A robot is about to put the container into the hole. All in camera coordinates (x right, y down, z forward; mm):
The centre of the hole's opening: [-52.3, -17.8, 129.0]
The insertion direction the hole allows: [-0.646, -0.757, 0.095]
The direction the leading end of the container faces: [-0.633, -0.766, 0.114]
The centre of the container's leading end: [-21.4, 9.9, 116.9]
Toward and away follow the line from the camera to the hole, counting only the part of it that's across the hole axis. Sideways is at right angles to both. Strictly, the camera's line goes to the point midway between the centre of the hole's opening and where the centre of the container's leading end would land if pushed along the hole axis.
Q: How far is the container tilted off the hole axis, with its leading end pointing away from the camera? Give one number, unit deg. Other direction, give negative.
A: 1
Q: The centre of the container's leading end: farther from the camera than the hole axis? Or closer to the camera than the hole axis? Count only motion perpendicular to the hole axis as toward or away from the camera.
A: Closer
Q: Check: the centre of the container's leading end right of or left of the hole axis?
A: Right
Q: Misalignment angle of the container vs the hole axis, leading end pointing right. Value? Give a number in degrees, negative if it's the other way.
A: 1
